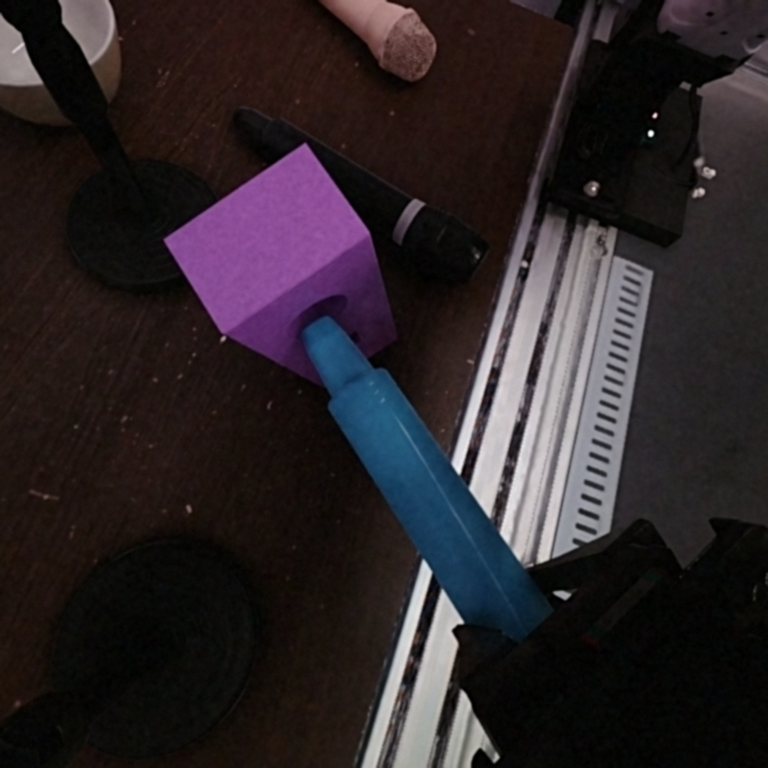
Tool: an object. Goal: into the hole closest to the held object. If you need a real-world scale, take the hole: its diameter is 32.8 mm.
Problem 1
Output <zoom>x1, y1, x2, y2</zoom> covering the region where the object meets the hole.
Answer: <zoom>180, 210, 500, 530</zoom>
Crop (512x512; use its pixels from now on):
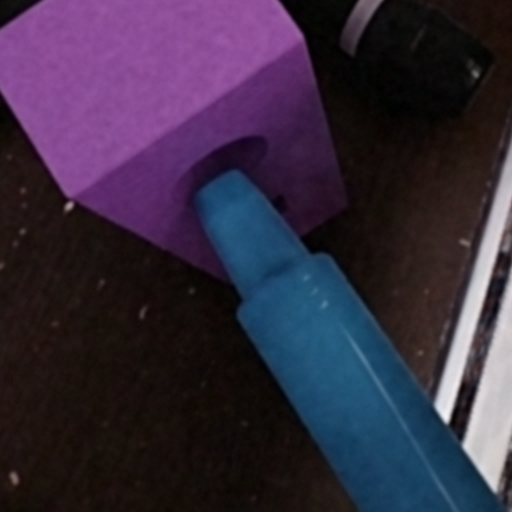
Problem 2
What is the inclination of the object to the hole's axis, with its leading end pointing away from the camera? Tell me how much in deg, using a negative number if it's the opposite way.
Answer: 1
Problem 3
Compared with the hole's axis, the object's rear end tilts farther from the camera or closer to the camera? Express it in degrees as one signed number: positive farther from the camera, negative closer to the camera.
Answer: -1
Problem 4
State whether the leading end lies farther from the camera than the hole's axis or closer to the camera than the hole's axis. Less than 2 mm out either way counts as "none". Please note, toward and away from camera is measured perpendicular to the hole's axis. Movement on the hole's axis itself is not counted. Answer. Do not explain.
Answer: farther
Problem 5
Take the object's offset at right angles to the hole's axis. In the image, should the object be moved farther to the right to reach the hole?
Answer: Yes
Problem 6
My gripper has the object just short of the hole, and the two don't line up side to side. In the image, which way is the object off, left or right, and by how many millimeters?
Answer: Left, 3.1 mm
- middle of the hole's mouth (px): [220, 172]
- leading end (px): [217, 186]
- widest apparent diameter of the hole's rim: 114 px
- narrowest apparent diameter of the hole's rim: 41 px
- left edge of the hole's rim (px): [172, 203]
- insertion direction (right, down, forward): [-0.55, -0.82, 0.16]
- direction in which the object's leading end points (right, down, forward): [-0.55, -0.81, 0.18]
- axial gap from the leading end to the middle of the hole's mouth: 1.0 mm
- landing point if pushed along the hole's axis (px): [215, 183]
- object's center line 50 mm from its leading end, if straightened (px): [310, 326]
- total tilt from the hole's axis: 1 deg
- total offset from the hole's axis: 6.4 mm
